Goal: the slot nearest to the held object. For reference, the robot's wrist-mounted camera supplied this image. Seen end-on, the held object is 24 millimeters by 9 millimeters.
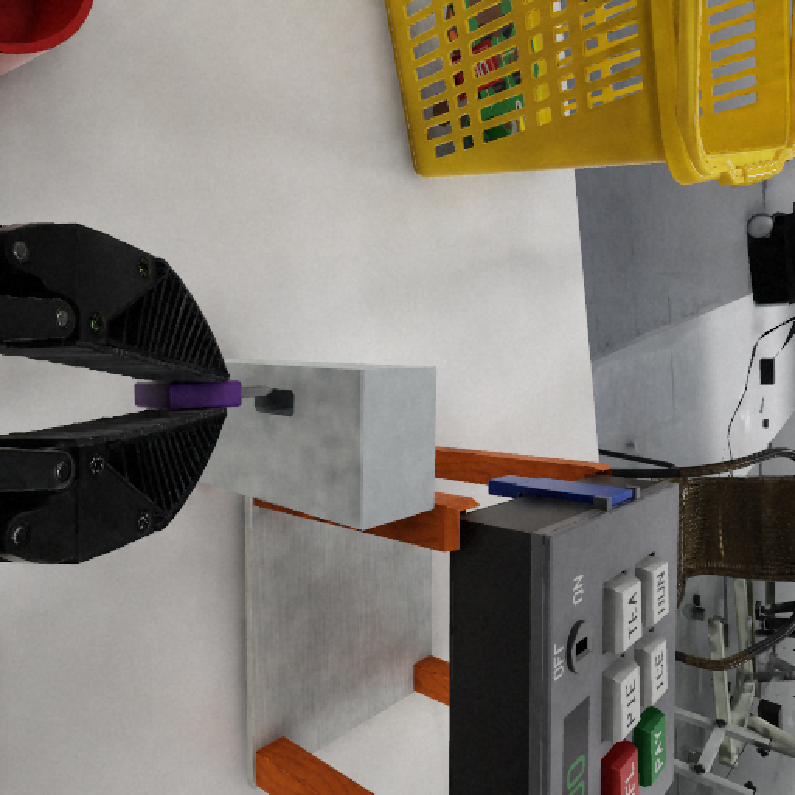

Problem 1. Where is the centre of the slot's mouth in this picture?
[273, 401]
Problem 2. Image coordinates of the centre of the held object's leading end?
[266, 390]
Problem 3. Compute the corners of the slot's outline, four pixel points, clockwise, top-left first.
[254, 386], [294, 390], [294, 417], [254, 411]
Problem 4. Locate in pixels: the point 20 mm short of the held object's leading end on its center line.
[219, 392]
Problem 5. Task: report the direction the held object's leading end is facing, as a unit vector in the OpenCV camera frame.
[0.67, -0.05, 0.74]
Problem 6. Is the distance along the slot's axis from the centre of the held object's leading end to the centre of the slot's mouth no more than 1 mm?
No
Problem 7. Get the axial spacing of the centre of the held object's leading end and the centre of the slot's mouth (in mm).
4.9 mm
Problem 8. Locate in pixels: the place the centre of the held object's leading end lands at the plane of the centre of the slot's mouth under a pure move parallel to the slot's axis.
[277, 389]
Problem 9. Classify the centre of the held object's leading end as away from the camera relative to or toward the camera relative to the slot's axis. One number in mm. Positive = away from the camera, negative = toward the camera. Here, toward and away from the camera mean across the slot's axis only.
-2.9
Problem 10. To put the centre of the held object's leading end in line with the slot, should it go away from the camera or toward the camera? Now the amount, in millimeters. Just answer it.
Away, 2.9 mm
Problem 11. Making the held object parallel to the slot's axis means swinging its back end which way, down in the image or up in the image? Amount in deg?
0°
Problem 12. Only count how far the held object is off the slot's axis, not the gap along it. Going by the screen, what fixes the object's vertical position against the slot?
Bring it lower
